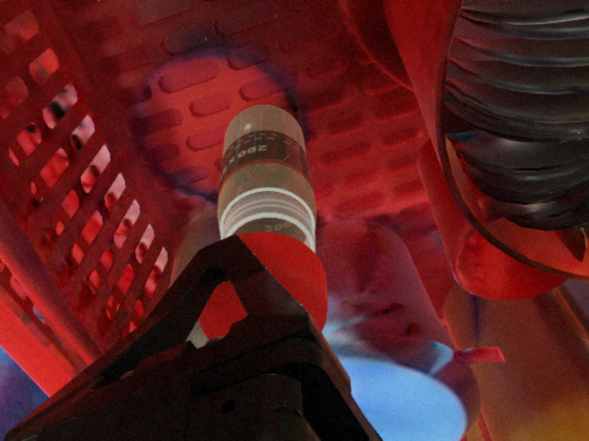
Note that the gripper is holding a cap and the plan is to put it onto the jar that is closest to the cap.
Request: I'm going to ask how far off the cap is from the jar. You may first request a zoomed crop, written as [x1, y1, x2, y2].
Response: [150, 200, 330, 380]
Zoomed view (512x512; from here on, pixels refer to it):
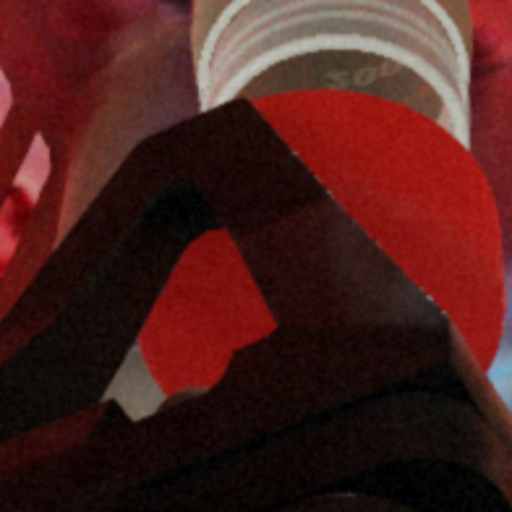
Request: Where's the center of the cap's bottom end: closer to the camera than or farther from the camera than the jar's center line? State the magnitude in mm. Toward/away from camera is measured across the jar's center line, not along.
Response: 0 mm
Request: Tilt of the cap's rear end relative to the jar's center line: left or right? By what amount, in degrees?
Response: Left, 1°
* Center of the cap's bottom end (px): [321, 236]
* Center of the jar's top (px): [337, 150]
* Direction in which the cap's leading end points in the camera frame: [-0.04, -0.55, 0.84]
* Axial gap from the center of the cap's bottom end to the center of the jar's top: 17 mm
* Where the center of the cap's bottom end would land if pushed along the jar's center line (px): [319, 149]
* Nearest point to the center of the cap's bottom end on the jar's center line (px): [340, 237]
